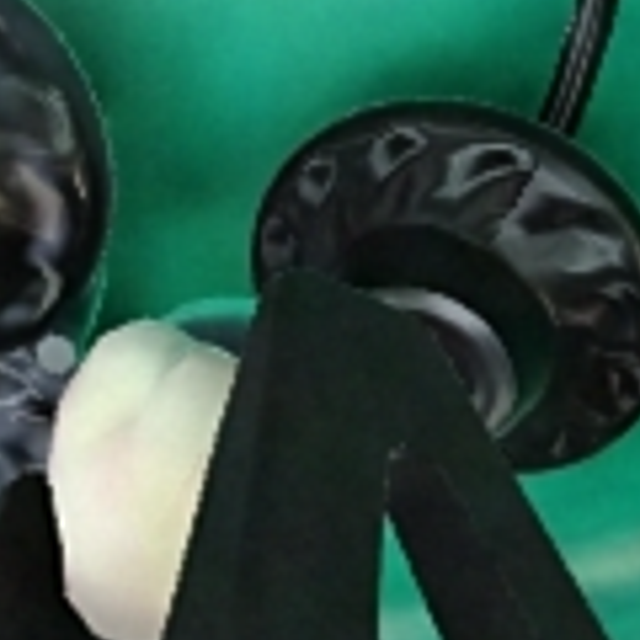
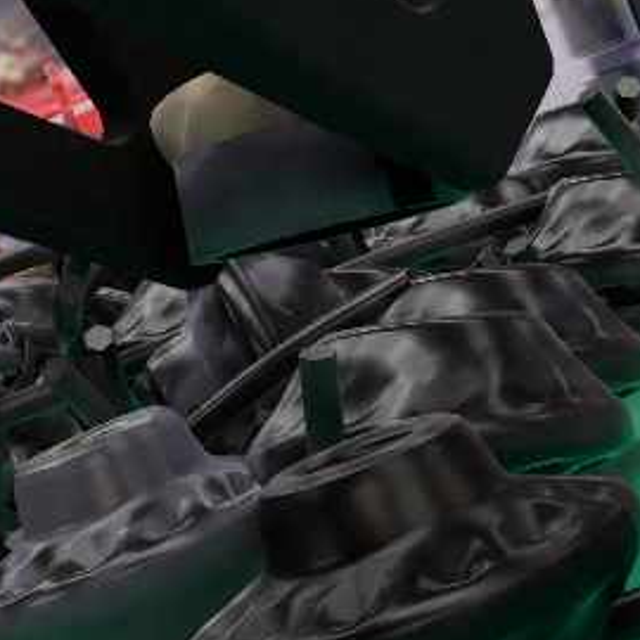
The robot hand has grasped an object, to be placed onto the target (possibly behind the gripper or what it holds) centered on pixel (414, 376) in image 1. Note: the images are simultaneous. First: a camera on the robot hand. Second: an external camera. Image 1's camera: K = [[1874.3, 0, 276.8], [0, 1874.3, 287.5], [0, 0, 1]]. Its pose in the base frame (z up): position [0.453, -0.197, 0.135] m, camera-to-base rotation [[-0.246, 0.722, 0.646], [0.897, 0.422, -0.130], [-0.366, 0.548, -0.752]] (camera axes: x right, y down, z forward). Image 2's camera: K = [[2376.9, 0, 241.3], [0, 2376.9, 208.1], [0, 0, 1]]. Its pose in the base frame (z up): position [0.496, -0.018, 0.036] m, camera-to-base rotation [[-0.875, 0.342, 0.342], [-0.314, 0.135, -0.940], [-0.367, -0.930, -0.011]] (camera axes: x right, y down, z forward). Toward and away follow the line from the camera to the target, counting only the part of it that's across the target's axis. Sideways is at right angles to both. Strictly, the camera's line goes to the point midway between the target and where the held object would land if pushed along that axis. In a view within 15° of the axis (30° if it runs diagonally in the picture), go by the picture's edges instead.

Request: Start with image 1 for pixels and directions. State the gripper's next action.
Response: Swing the object's rear end 7° right and 5° away from the camera, pivoting on its leading end. Shift the object 0.87 cm right and 0.13 cm away from the camera. Then guide it straight on.
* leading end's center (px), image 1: (260, 437)
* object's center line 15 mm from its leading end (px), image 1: (169, 533)
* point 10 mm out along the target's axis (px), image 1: (377, 445)
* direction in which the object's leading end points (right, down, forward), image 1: [0.44, -0.41, 0.80]
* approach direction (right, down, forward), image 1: [0.37, -0.55, 0.75]
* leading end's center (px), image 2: (332, 231)
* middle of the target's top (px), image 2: (356, 448)
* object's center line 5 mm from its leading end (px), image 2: (318, 175)
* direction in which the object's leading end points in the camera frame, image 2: [0.23, 0.97, -0.06]
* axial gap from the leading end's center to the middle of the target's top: 1.73 cm
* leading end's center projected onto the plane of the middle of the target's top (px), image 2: (406, 417)
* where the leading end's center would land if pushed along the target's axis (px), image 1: (334, 316)
